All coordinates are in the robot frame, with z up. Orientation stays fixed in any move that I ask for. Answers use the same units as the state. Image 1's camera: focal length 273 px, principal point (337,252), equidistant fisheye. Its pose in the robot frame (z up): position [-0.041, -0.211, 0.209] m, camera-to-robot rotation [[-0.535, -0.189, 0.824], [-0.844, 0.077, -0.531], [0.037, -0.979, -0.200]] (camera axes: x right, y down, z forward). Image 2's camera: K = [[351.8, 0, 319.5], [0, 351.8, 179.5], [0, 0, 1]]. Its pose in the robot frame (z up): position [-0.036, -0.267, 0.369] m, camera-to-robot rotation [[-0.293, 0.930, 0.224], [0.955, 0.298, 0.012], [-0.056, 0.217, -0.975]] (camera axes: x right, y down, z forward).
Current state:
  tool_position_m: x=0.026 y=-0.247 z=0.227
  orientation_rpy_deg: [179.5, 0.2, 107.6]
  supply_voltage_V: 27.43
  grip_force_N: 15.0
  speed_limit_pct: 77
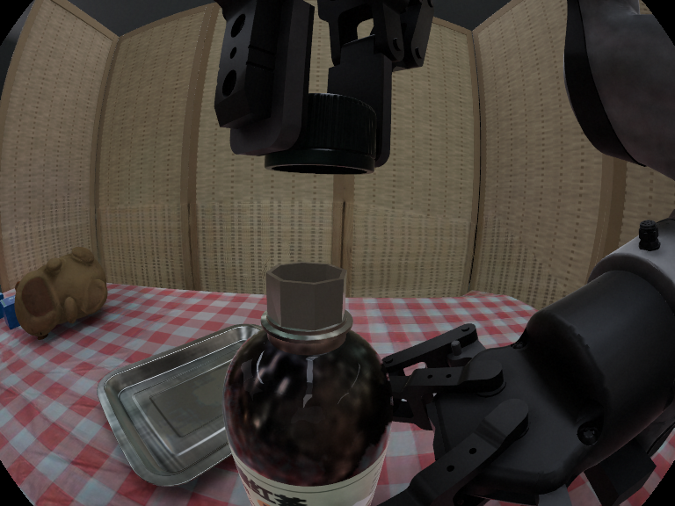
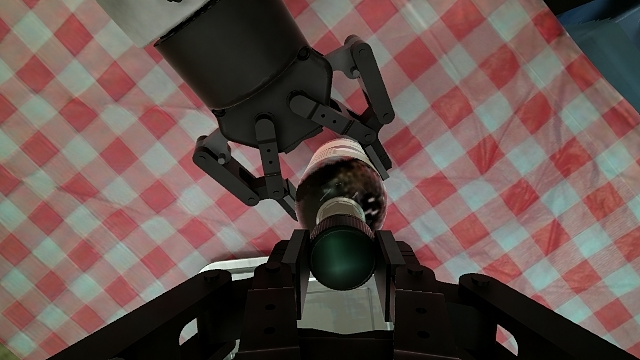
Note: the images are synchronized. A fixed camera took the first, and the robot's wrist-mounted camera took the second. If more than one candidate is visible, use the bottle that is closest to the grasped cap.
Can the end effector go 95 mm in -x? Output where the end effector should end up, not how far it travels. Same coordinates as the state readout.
x=-0.069 y=-0.247 z=0.227
